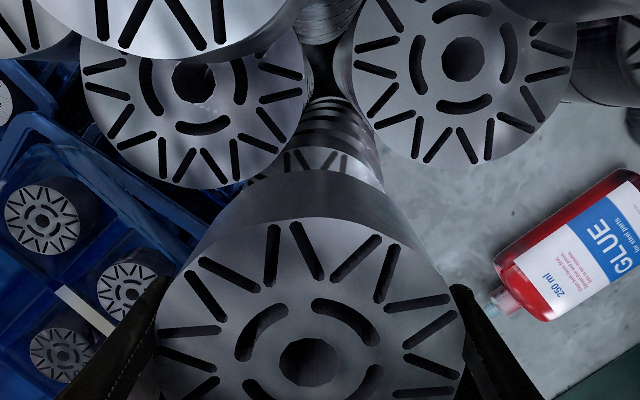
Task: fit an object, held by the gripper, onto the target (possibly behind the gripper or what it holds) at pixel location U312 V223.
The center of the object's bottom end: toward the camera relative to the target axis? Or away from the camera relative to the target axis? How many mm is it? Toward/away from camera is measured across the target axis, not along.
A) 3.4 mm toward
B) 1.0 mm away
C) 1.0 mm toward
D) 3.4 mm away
A

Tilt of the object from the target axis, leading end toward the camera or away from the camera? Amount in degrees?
1° toward
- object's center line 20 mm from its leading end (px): [311, 312]
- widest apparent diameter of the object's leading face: 223 px
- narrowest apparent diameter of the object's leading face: 197 px
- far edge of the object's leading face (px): [309, 368]
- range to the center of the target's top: 19.3 cm
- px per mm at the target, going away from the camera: 2.0
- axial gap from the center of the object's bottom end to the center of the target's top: 60.3 mm
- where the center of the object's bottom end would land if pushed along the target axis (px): [314, 216]
